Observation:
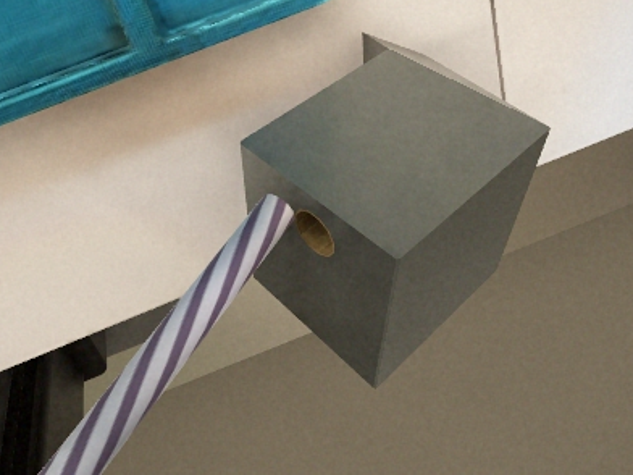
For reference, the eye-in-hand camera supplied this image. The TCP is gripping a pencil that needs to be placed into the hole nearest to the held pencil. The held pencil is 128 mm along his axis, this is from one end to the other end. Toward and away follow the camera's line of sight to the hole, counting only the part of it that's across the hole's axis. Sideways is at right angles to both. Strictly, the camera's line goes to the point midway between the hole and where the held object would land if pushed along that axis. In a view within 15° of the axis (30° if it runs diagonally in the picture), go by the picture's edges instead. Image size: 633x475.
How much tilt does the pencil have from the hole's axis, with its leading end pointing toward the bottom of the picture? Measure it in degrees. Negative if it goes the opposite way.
-15
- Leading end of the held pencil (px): [279, 206]
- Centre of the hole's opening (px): [313, 233]
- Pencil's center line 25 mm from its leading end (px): [198, 309]
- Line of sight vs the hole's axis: 63°
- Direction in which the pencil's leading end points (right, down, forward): [0.58, -0.68, 0.45]
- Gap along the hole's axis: 2.8 mm
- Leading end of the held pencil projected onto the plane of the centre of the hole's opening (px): [289, 199]
